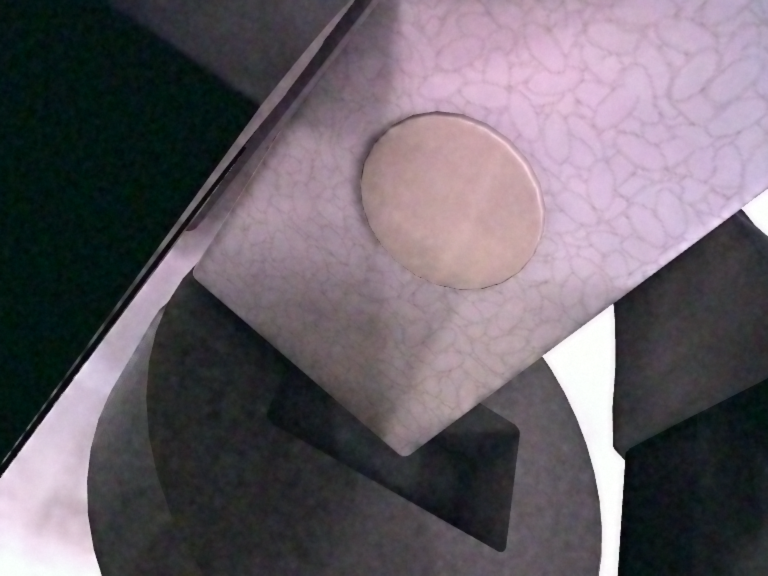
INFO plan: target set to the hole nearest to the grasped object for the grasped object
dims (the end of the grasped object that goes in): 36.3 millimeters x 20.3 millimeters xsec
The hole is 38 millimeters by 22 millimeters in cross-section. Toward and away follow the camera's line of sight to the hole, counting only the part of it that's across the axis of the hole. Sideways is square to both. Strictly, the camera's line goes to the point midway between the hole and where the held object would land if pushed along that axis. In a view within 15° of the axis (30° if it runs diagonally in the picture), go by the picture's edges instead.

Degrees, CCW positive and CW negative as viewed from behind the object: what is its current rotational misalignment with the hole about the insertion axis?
-13°
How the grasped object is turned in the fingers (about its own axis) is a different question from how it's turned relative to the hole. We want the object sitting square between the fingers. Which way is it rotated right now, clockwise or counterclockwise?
Right now it's rotated clockwise, by 15°.
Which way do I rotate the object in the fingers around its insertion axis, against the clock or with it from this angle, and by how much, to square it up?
Against the clock, 15°
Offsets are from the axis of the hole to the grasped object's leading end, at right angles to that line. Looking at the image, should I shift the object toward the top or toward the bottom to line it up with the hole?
Shift it toward the bottom of the image.
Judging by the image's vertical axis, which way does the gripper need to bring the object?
Down
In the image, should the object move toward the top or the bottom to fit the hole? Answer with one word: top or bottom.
bottom
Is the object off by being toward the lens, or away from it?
Toward the lens, 1.6 mm.
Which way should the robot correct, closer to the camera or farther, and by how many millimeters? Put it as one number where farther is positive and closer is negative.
+1.6 mm
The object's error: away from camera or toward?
Toward the camera.
